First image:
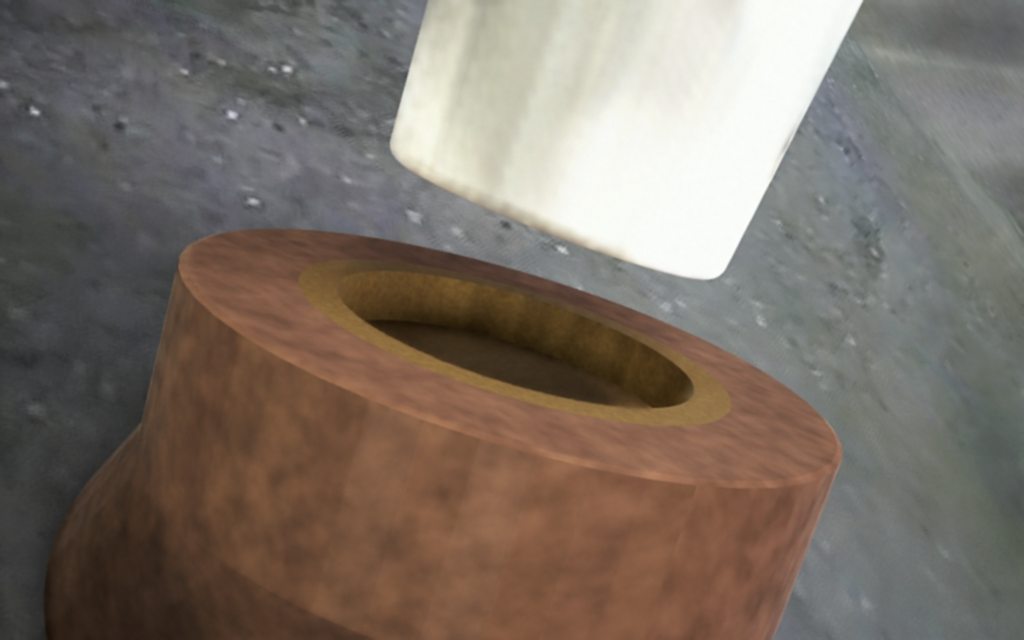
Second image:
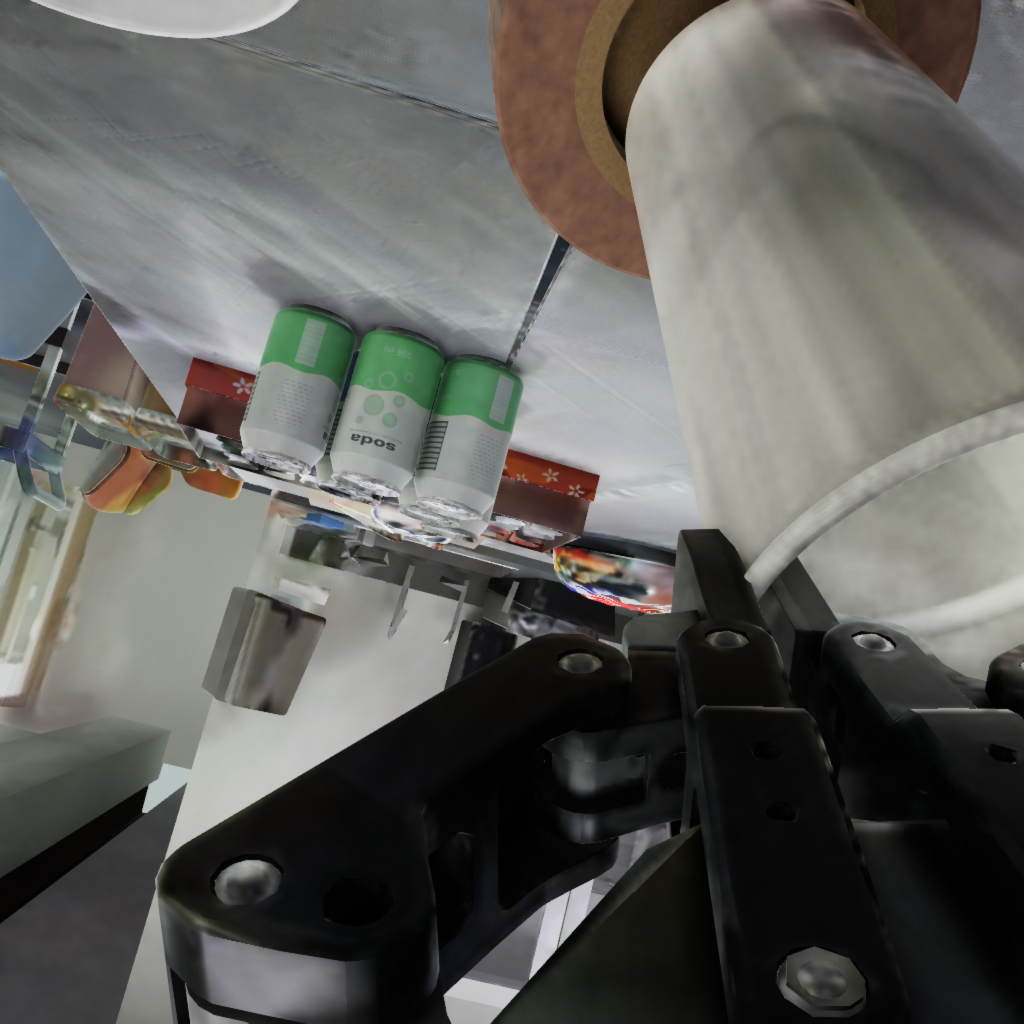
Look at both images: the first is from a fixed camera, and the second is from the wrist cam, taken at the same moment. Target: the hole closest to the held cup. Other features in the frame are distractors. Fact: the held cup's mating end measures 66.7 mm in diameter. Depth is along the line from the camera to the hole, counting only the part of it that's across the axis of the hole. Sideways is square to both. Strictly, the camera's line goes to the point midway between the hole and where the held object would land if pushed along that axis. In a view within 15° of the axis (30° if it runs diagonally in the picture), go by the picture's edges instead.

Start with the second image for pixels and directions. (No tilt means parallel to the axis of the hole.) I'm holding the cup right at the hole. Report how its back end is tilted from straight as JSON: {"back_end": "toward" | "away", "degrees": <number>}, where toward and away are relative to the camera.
{"back_end": "away", "degrees": 5}

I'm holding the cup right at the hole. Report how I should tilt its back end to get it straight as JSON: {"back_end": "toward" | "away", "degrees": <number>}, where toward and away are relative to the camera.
{"back_end": "toward", "degrees": 5}

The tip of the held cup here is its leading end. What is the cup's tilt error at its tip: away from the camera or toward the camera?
The tip is off by 5° toward the camera.
